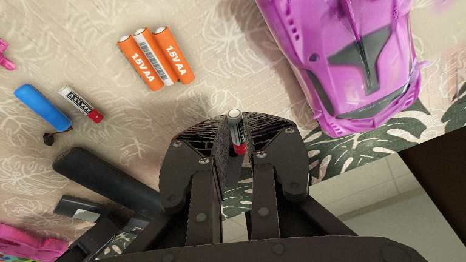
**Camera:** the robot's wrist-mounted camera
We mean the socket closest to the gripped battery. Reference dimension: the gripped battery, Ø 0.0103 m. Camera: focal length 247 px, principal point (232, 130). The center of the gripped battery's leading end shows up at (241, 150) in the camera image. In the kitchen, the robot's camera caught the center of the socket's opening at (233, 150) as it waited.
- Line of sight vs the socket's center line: 7°
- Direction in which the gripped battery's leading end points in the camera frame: [0.13, 0.63, 0.76]
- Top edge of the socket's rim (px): (233, 144)

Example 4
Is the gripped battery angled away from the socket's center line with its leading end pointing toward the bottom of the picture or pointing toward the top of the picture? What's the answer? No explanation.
Down

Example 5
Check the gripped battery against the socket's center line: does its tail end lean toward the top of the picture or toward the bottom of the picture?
Up
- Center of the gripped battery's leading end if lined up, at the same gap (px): (234, 147)
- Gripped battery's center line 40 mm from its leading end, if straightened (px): (245, 143)
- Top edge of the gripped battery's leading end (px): (241, 145)

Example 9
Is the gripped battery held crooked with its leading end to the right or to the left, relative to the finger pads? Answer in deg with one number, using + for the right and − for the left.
0

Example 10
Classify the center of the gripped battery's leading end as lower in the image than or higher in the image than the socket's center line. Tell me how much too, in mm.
Lower, 3 mm

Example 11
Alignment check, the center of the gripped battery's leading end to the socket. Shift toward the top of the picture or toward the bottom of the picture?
Up

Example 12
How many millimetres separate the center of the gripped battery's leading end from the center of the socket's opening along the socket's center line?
Unclear from nearly end-on: about 22 to 46 mm. A look from the side would help.

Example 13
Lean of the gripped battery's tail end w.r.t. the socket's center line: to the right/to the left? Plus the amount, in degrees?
Left, 10°
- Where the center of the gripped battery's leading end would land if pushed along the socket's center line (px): (239, 153)
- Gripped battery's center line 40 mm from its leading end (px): (234, 117)
